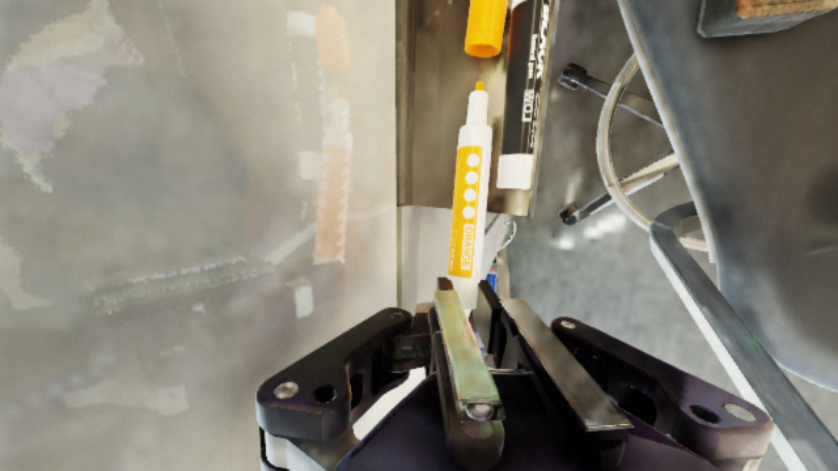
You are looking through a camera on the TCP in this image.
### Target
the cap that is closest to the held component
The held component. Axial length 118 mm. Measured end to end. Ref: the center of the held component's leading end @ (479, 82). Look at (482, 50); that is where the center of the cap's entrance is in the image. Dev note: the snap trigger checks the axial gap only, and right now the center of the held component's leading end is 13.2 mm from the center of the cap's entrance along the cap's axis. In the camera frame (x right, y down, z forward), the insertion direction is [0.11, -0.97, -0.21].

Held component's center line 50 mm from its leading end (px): (471, 176)
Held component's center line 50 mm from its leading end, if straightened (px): (466, 178)
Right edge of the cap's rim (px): (496, 51)
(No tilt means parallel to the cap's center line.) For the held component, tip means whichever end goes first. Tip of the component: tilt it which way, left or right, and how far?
3.0° to the right
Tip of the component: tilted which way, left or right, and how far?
3.0° to the left
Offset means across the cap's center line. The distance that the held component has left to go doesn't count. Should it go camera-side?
Yes.
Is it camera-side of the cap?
No.
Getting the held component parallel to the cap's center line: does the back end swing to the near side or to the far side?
Far side
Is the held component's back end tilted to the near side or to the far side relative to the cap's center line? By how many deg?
Near side, 13.0°
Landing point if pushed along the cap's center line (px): (483, 54)
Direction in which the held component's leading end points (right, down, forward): [0.09, -1.00, 0.02]
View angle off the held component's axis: 61.7°
